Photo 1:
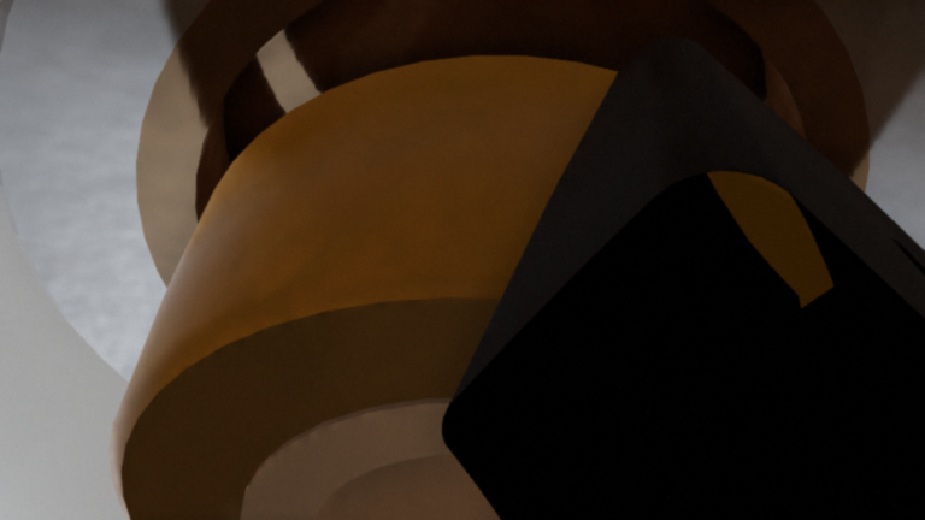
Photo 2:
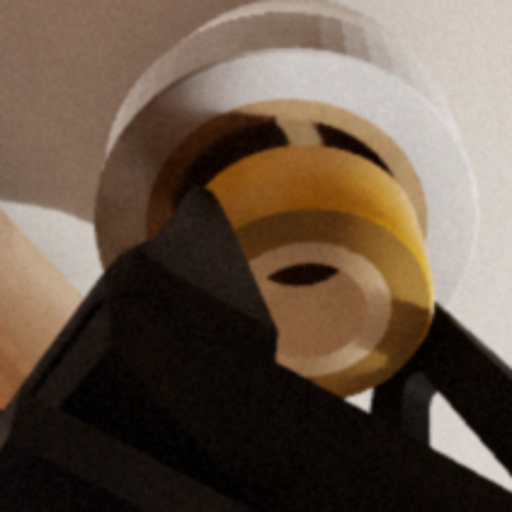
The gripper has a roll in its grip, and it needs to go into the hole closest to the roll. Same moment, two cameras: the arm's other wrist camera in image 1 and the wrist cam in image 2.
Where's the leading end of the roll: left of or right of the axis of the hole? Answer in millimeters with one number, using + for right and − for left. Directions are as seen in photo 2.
2.2
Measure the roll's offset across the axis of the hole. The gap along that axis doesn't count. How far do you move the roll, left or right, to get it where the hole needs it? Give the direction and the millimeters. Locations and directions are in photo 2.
2.2 mm left
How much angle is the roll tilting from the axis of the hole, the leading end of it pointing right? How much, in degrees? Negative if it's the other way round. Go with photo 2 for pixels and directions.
-1
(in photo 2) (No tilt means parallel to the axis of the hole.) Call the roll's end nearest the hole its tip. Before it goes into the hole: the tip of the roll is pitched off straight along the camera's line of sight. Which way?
Toward the lens
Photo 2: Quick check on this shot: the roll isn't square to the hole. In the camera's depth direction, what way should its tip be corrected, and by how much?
Away from the camera, 5°
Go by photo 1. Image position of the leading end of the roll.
(503, 312)
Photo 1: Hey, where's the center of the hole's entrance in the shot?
(502, 239)
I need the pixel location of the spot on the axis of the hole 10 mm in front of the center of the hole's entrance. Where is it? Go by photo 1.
(510, 340)
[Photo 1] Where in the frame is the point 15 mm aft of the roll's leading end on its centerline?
(493, 499)
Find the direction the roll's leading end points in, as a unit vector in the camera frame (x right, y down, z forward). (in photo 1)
[0.07, -0.69, 0.72]
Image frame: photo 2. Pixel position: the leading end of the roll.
(299, 242)
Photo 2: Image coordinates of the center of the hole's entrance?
(287, 226)
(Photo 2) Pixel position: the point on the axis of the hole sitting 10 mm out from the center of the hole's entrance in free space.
(288, 256)
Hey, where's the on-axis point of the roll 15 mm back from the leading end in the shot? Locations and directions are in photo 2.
(305, 297)
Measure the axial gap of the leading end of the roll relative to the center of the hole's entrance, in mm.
5.5 mm
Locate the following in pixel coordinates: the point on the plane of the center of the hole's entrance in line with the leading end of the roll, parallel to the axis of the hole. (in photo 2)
(298, 225)
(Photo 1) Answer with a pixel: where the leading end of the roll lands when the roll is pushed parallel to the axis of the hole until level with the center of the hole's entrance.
(499, 260)
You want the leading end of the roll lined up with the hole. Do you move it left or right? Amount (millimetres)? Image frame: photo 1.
right, 0.3 mm
